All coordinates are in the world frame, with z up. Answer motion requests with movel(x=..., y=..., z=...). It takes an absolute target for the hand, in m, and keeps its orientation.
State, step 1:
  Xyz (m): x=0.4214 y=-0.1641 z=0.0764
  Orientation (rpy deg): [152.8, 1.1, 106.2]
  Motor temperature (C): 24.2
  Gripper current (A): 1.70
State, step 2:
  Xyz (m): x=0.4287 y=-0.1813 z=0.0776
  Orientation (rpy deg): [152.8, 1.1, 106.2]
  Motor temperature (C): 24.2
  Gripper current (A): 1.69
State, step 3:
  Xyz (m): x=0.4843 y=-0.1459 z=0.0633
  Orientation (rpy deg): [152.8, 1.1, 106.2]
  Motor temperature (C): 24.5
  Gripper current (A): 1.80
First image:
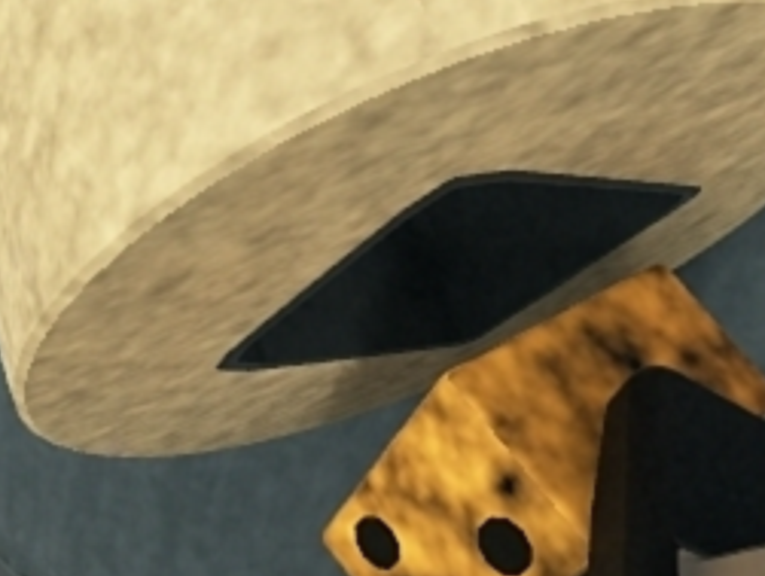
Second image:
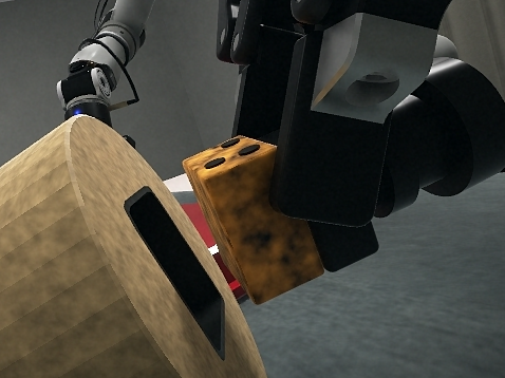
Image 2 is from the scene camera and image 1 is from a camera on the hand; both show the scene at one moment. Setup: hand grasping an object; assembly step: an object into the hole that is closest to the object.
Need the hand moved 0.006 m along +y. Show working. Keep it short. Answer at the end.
Now at x=0.4843 y=-0.1459 z=0.0633
Move by x=0.0000 y=0.0060 z=0.0000
x: 0.4843 + 0.0000 = 0.4843
y: -0.1459 + 0.0060 = -0.1399
z: 0.0633 + 0.0000 = 0.0633
Final answer: movel(x=0.4843, y=-0.1399, z=0.0633)
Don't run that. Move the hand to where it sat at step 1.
movel(x=0.4214, y=-0.1641, z=0.0764)
